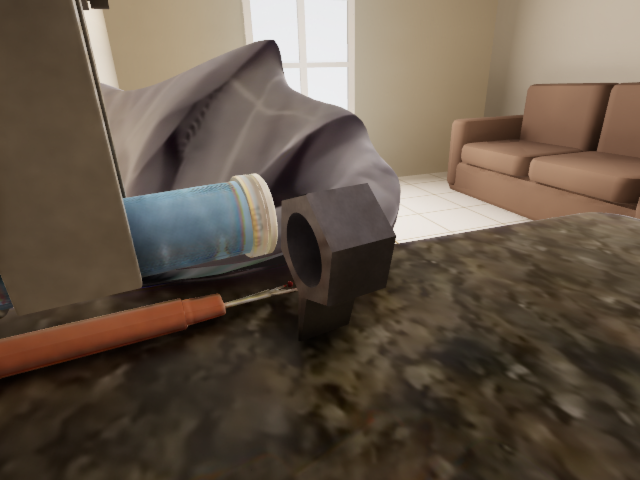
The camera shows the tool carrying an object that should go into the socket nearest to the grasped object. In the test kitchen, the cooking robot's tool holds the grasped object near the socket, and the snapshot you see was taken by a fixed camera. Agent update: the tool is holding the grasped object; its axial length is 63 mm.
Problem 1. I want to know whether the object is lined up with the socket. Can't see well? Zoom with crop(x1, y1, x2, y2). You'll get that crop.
crop(120, 60, 390, 330)
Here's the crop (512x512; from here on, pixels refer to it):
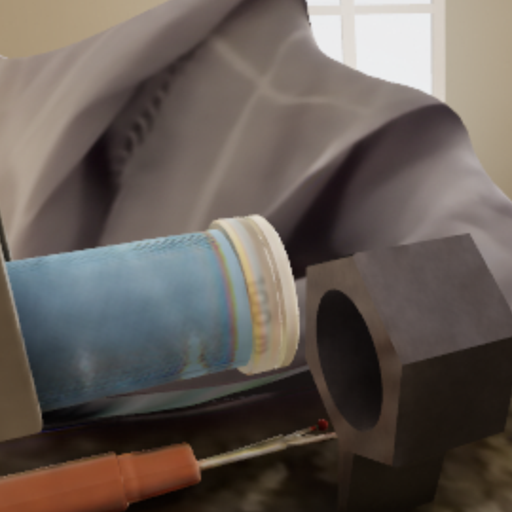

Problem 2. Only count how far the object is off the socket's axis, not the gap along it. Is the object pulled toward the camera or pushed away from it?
pulled

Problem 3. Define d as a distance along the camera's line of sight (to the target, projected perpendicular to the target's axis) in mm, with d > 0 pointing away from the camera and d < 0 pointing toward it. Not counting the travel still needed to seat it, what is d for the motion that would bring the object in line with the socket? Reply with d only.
8.1

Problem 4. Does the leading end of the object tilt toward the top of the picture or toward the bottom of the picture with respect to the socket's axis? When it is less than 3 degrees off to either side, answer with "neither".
neither
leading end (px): [272, 290]
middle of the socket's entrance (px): [346, 360]
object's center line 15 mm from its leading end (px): [158, 312]
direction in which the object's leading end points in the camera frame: [0.88, -0.21, 0.43]
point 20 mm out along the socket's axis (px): [218, 392]
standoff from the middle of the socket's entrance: 11.8 mm
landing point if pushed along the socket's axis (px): [351, 275]
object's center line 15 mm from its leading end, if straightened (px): [158, 312]
